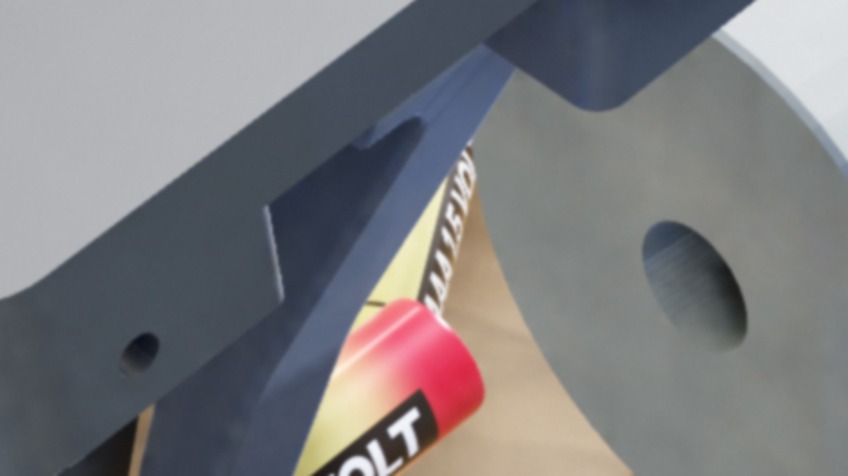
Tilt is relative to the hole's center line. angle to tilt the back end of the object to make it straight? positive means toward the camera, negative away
+5°
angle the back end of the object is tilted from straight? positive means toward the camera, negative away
-5°
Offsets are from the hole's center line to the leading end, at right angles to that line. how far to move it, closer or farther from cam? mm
farther, 5 mm
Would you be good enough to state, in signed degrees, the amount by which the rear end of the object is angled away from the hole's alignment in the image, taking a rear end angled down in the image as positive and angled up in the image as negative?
+6°
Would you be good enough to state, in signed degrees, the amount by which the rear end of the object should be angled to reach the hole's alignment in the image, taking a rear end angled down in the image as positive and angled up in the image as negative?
-6°
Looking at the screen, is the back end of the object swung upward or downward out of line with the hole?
downward
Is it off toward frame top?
Yes
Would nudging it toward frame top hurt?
Yes
